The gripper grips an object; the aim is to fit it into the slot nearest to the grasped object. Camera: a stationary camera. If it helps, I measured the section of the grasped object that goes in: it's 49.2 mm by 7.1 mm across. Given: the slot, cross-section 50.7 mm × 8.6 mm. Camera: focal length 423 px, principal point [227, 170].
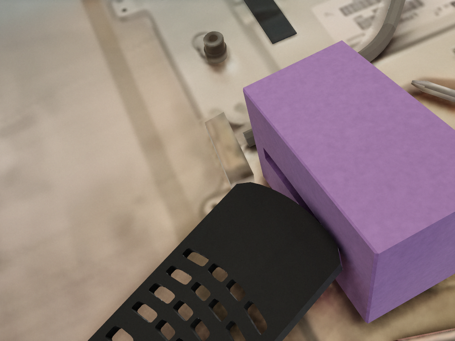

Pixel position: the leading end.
[298, 207]
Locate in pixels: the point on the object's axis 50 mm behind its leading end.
[201, 315]
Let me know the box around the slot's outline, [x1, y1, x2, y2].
[263, 147, 333, 251]
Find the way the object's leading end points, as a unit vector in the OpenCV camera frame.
[0.68, -0.71, 0.17]
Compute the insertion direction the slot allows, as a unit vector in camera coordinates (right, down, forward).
[0.89, -0.45, 0.11]
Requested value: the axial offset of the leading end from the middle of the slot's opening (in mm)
3.4 mm
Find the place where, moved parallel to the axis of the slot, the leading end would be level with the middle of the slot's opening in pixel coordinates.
[307, 203]
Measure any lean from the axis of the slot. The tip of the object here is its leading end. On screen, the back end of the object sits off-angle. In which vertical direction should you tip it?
Up
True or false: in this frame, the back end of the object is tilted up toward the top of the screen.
False
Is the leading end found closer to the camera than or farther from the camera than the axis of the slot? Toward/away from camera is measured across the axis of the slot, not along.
Closer
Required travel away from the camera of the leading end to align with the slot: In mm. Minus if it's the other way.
9.8
